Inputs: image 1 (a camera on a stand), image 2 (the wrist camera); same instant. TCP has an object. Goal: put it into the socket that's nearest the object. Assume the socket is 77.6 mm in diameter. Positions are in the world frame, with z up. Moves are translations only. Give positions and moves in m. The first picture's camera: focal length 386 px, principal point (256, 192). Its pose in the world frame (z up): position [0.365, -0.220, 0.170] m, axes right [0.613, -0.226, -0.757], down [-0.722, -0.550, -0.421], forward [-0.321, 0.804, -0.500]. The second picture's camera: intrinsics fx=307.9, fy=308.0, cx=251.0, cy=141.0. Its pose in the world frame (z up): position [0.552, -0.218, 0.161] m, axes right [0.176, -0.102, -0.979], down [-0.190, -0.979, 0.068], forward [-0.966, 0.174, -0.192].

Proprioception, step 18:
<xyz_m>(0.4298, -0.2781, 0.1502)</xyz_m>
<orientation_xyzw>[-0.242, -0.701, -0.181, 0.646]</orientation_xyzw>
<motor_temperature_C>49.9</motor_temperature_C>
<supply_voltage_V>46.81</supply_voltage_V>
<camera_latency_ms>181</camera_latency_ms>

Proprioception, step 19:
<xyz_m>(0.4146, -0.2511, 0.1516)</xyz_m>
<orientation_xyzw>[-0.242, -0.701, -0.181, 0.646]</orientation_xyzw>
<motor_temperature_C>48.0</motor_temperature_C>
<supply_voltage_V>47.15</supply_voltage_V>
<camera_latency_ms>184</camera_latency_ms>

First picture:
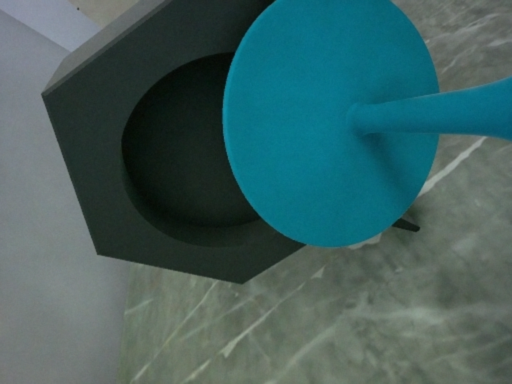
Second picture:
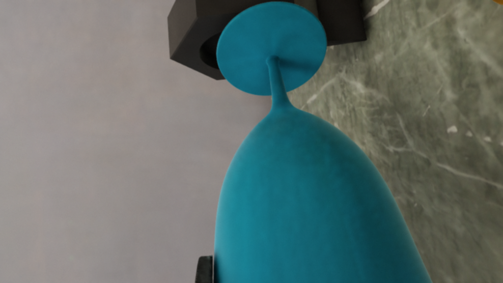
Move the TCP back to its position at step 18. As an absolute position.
(0.4298, -0.2781, 0.1502)
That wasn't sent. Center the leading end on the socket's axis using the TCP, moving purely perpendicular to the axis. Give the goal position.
(0.3787, -0.2511, 0.1606)
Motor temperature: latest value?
48.0 C
